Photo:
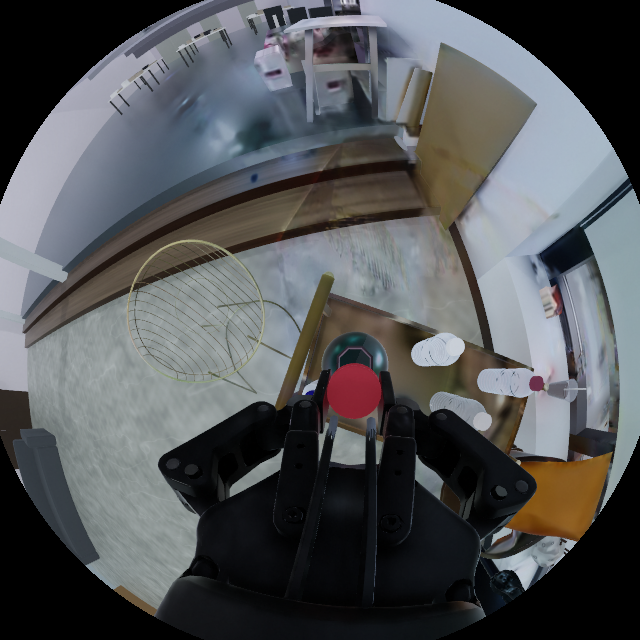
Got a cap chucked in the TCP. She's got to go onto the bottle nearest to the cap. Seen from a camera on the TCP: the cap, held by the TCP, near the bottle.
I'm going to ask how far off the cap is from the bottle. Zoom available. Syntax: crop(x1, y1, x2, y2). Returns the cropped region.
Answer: crop(290, 310, 430, 450)
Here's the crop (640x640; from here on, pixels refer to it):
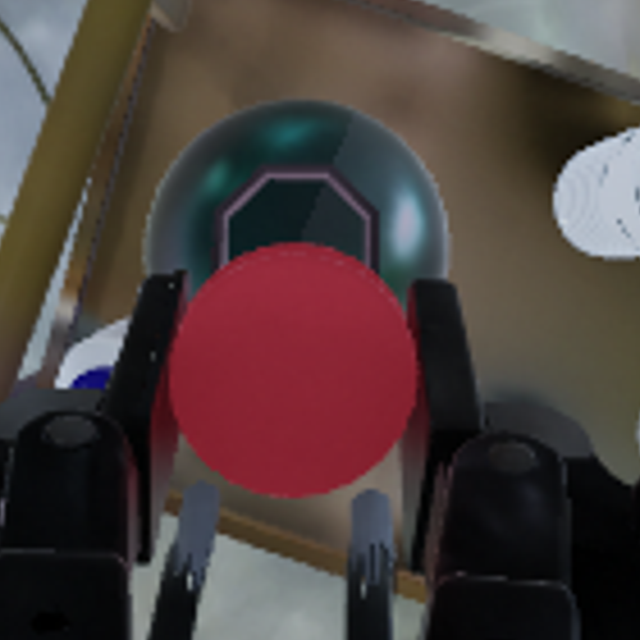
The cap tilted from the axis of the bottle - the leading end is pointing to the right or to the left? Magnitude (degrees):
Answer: Left, 1°
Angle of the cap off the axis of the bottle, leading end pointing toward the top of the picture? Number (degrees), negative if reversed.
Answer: 0
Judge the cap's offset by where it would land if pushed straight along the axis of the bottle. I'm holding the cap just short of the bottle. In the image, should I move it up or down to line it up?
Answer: up
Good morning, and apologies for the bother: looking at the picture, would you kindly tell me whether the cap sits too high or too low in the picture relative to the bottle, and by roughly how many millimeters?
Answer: Too low, by 16.0 mm
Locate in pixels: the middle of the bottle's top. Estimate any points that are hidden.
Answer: (296, 246)
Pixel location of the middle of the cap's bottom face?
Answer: (293, 362)
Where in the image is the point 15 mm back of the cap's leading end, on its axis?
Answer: (293, 373)
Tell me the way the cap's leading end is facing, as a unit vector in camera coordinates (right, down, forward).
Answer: [0.15, 0.20, 0.97]
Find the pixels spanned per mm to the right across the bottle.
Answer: 6.9
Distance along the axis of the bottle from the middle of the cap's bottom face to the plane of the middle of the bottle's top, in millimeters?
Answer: Hard to tell from nearly end-on: about 2 to 19 mm. A side view would help.
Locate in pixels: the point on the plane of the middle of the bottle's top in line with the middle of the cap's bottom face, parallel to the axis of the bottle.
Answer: (294, 356)
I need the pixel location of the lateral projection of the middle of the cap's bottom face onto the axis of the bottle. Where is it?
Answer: (296, 246)
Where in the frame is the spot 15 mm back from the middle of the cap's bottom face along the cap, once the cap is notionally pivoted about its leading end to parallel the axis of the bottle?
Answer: (292, 374)
